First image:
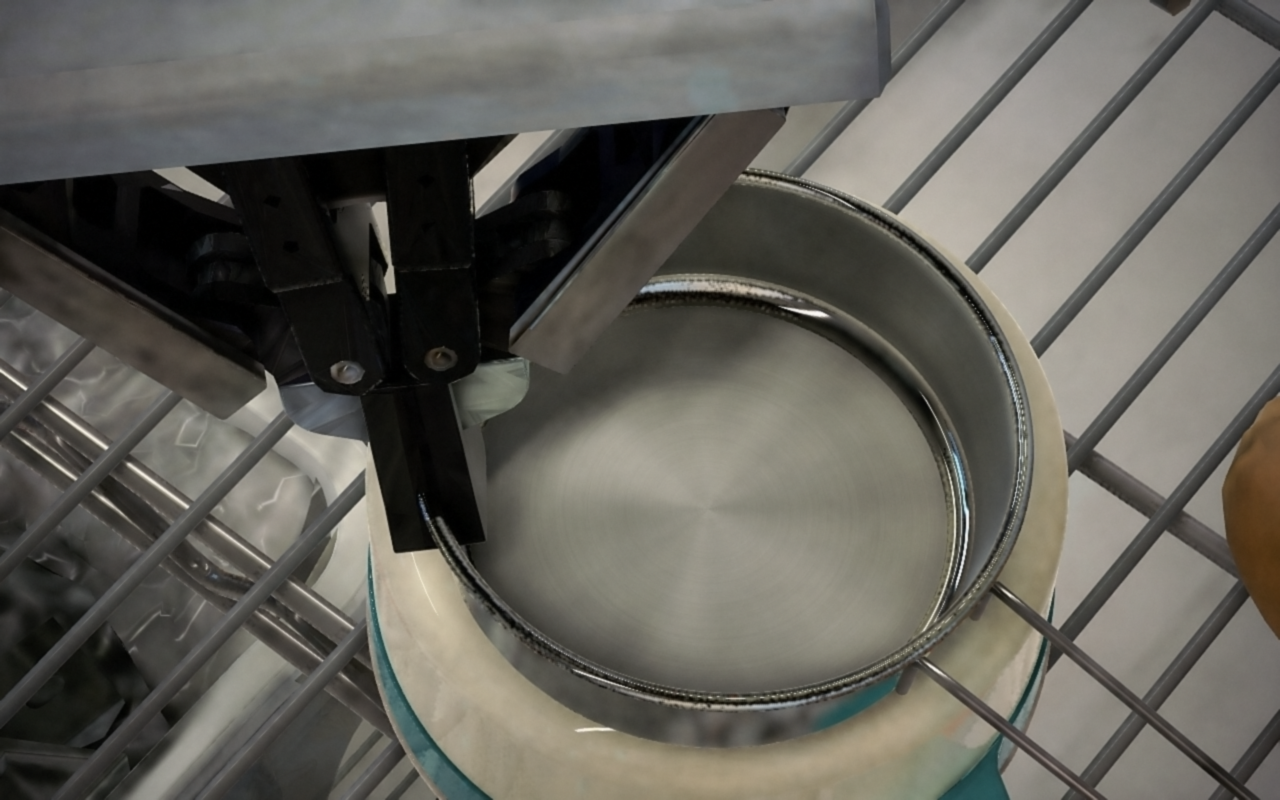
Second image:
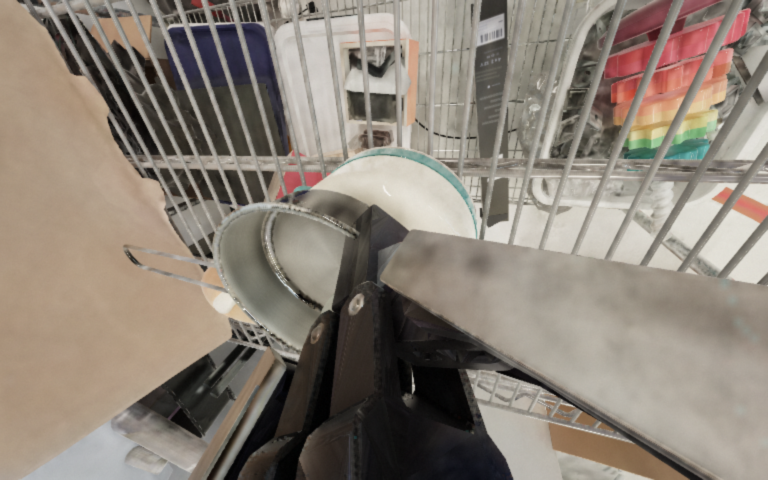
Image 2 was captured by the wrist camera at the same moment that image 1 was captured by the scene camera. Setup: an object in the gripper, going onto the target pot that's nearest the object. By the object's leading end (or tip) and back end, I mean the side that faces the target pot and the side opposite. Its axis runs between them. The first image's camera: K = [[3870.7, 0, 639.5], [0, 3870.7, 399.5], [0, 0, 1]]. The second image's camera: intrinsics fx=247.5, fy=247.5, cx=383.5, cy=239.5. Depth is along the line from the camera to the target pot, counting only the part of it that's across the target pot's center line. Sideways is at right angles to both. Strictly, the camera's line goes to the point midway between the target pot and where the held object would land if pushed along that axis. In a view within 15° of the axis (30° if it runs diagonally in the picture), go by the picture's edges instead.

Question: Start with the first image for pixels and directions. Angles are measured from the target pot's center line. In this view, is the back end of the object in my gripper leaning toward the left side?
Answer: No
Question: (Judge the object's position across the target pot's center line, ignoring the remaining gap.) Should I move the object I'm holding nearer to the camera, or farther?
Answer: I should move it farther.
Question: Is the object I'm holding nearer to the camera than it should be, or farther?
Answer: It's nearer than it should be.
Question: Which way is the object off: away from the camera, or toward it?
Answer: toward
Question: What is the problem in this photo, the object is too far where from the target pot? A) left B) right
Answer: A
